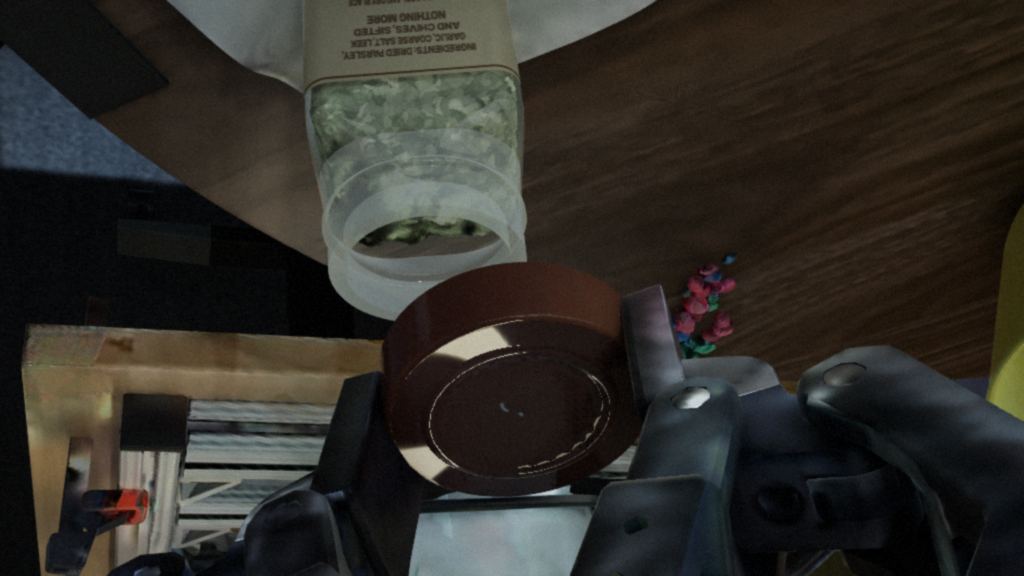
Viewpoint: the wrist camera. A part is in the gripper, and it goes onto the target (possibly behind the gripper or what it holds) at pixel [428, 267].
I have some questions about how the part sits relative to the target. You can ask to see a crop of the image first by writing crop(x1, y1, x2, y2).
crop(290, 26, 840, 576)
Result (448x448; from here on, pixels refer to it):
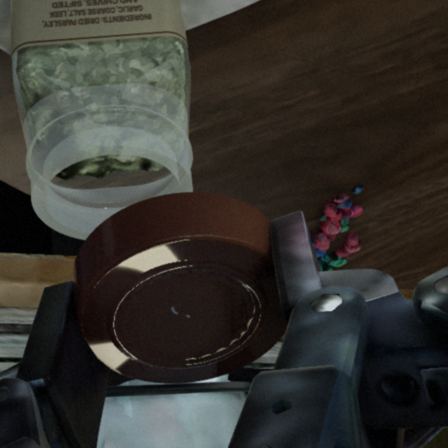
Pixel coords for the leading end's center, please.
(180, 271)
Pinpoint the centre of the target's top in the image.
(113, 197)
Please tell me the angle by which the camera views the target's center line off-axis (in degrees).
54.2
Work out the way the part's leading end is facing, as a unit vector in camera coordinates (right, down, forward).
[-0.13, -0.68, 0.73]
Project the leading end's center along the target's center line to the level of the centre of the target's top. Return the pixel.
(166, 165)
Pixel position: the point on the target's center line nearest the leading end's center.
(122, 302)
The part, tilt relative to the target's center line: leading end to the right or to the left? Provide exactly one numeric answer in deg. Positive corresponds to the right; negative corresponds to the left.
-1.4
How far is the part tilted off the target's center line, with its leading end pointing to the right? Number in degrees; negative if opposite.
-1.4
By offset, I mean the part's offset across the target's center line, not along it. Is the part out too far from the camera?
No
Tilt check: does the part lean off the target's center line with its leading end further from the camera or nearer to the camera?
further
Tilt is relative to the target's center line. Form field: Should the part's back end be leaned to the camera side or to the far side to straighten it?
The back end should be leaned 12.3° to the far side.
